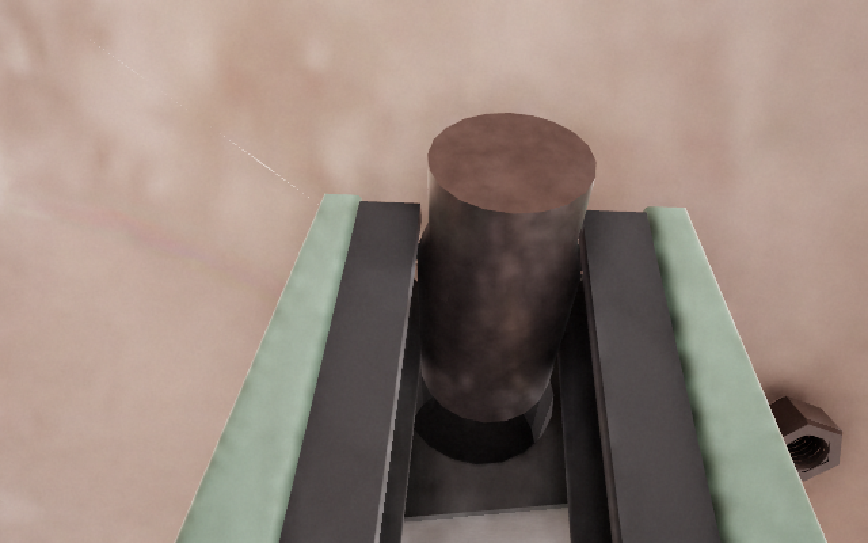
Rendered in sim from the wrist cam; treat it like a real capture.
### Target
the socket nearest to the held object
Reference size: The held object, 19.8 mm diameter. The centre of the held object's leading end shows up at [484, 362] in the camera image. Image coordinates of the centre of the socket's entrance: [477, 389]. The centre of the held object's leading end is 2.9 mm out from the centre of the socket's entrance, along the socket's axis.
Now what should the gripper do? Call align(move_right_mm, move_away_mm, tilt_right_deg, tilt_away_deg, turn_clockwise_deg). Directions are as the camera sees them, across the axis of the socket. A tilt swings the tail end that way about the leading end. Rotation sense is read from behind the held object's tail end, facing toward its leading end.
align(-0.6, -3.2, 0, -1, 0)

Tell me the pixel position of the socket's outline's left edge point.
[403, 378]

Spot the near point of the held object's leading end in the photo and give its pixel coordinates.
[477, 421]

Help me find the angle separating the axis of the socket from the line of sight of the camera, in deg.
29°

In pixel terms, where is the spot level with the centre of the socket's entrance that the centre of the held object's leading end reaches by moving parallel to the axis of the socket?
[483, 372]
